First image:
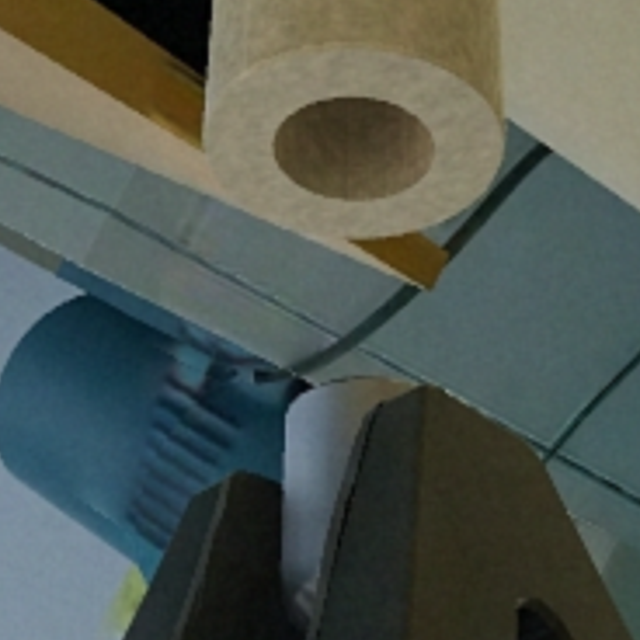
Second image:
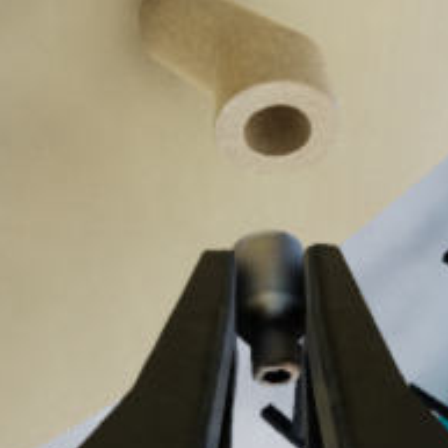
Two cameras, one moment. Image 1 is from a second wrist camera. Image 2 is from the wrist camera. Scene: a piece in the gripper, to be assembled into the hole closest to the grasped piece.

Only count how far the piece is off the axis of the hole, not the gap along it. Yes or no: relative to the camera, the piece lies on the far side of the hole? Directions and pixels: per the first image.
No
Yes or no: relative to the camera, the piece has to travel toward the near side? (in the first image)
No
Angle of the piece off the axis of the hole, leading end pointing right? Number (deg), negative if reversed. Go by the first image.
0
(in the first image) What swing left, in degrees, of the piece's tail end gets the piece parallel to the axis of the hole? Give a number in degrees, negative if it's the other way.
0
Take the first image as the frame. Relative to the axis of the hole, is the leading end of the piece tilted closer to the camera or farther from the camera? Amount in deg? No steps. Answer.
0°
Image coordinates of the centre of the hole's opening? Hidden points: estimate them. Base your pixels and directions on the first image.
[354, 150]
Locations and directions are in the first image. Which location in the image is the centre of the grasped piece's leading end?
[371, 413]
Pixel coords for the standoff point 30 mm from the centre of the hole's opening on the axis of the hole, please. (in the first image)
[349, 480]
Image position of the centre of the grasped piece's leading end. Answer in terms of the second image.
[266, 250]
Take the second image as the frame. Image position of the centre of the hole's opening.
[277, 131]
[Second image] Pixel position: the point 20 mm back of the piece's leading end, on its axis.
[275, 356]
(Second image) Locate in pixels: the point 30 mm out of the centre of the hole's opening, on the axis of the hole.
[291, 257]
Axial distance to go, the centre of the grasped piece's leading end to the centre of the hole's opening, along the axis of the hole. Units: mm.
26.9 mm
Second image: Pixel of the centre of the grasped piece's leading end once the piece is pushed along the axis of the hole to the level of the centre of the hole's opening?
[257, 140]
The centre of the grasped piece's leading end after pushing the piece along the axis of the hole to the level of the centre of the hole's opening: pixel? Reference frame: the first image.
[373, 118]
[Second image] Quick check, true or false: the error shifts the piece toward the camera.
False
